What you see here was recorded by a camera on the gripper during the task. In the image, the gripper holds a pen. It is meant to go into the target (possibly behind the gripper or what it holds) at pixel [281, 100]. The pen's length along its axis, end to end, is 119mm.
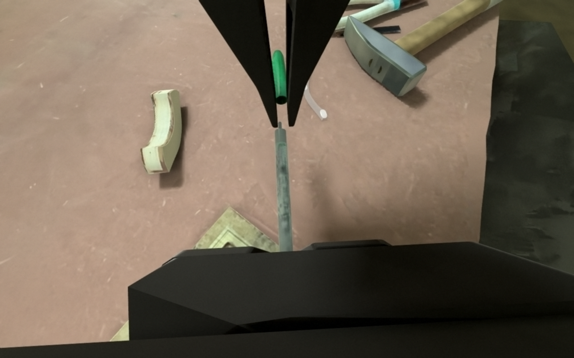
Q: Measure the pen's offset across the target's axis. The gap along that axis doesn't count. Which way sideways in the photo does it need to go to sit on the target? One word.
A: right
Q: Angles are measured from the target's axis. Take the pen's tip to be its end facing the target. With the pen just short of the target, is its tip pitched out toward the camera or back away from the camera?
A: Out toward the camera
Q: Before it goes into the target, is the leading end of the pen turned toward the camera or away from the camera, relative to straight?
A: toward
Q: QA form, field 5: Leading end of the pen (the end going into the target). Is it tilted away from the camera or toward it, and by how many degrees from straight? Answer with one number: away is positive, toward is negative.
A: -4°
